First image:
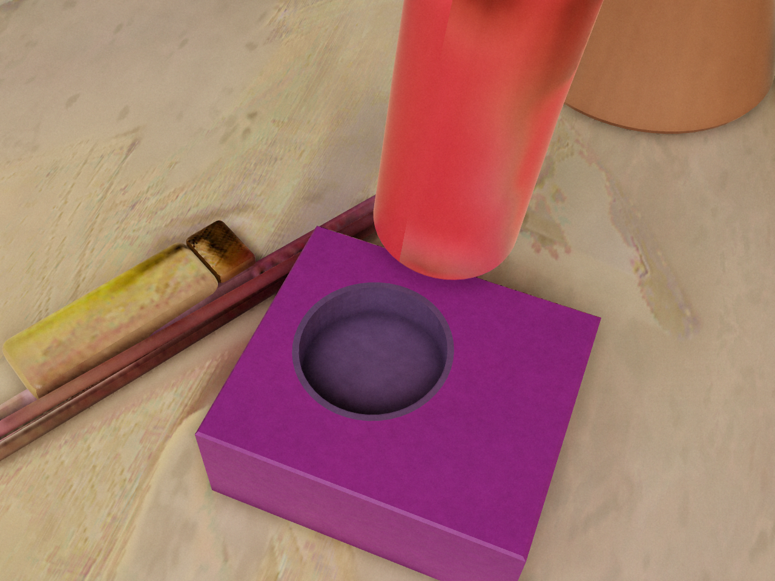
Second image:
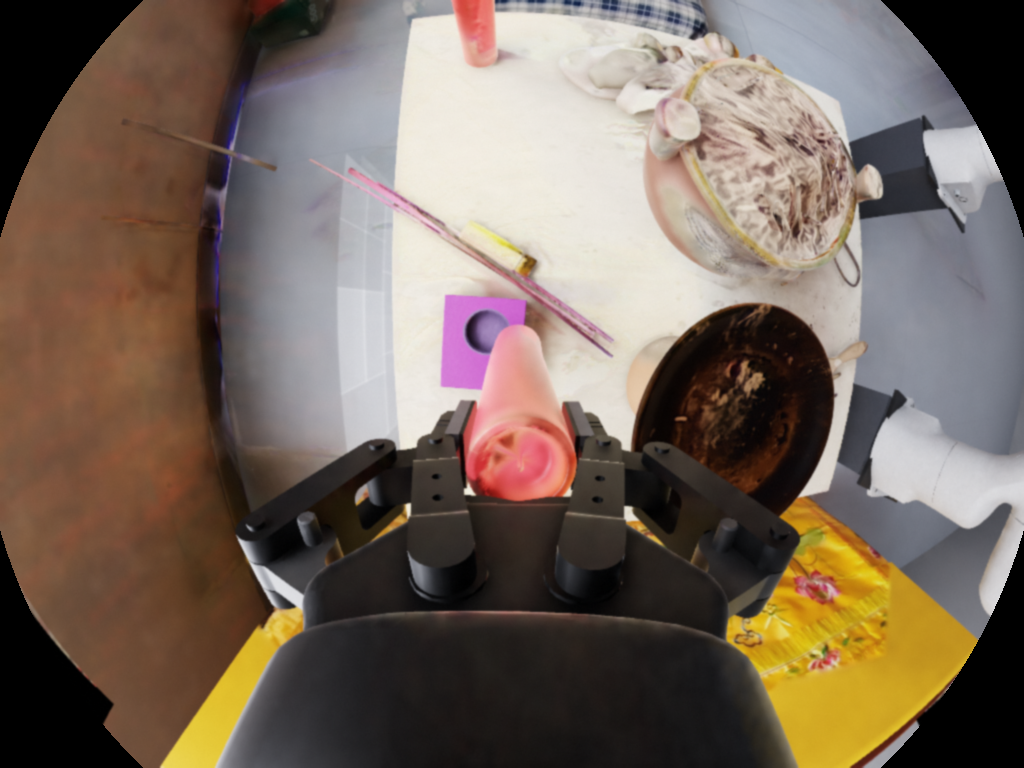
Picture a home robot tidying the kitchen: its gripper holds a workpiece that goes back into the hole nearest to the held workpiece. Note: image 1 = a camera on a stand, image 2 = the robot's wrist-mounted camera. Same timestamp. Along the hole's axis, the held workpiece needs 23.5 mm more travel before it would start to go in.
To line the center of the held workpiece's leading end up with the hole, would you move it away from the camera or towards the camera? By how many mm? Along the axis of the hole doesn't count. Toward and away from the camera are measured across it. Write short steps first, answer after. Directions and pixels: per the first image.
Leading end at [445, 221], hole at [373, 347]
Gap along the axis ≈ 23.5 mm
Pushed straight in, it lands at [438, 278]
Its miss has a component of 74.2 px away from the camera
Scale that way ≈ 3.09 px/mm
Offset = 74.2 / 3.09 = 24.0 mm
So: Towards, 24.0 mm
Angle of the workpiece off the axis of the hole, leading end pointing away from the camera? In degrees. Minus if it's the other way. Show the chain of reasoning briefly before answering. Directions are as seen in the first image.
If it were straight, the workpiece would be seen about 41° from end-on
It's seen about 40° from end-on
Its rear end leans 41 - 40 = 1° towards the camera, so its leading end points away from the camera
So: 1
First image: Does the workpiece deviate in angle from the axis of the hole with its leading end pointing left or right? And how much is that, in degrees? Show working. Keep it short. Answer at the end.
Leading end at [445, 221]
50 mm back along its center line: [485, 69]
If it were straight, that would be at [464, 63]
The difference has a component of 20.6 px right
At about 4.86 px/mm, that's 20.6 / 4.86 = 4.2 mm
Its rear end leans asin(4.2 / 50) = 5° that way, so its leading end points left
So: Left, 5°
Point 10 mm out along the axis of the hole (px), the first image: [374, 326]
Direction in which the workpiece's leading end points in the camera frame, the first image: [-0.11, 0.56, 0.82]
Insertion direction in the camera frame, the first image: [-0.03, 0.59, 0.81]
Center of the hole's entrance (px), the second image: [486, 332]
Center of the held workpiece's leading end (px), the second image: [518, 346]
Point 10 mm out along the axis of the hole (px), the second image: [486, 333]
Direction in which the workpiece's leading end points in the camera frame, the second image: [0.00, -0.30, 0.95]
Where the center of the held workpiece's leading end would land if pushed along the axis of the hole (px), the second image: [517, 343]
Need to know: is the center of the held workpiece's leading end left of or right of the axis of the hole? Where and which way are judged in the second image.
Right
